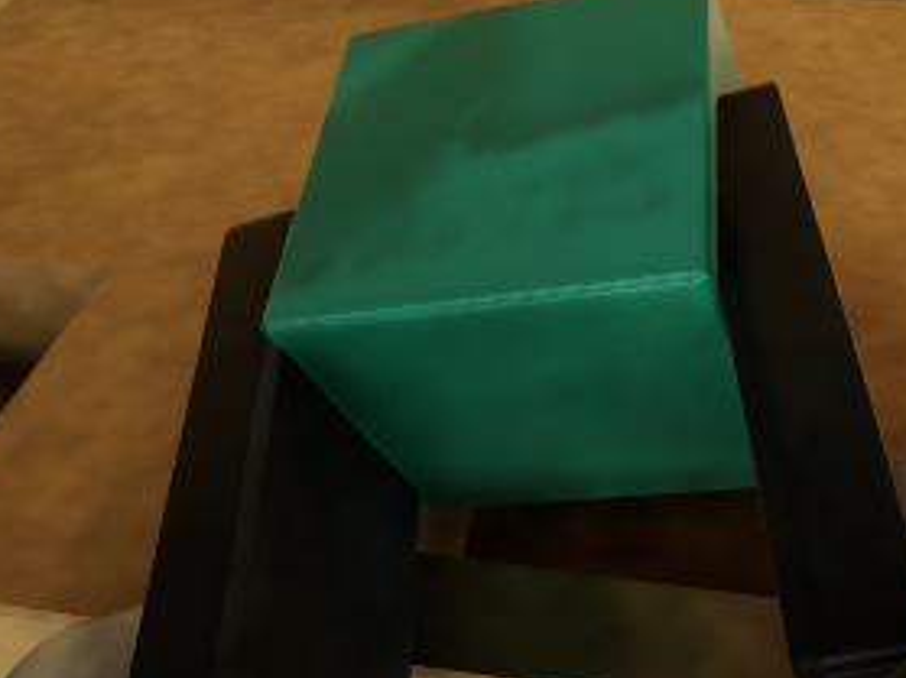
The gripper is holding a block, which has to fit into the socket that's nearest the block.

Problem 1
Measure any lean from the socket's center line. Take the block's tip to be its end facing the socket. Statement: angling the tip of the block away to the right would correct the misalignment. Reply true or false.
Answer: false
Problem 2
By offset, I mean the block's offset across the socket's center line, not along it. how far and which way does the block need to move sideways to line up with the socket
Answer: 0.8 mm right
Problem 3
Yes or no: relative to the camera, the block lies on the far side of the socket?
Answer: Yes
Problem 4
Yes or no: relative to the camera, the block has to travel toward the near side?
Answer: Yes
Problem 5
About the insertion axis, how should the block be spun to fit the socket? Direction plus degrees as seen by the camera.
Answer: CW 3.2°
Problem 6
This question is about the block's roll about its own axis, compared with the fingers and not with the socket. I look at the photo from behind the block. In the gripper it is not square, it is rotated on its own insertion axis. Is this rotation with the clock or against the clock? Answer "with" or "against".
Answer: with
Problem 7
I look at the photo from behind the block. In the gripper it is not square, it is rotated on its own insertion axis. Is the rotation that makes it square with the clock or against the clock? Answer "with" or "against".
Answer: against
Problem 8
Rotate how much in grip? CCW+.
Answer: +7.9°
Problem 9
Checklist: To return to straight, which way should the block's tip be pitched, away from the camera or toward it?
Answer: The tip should be pitched 12.9° toward the camera.
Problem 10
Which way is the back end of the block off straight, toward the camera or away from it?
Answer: Toward the camera, by 12.9°.
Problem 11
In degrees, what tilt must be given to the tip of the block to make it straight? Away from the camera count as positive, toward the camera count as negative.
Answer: -12.9°
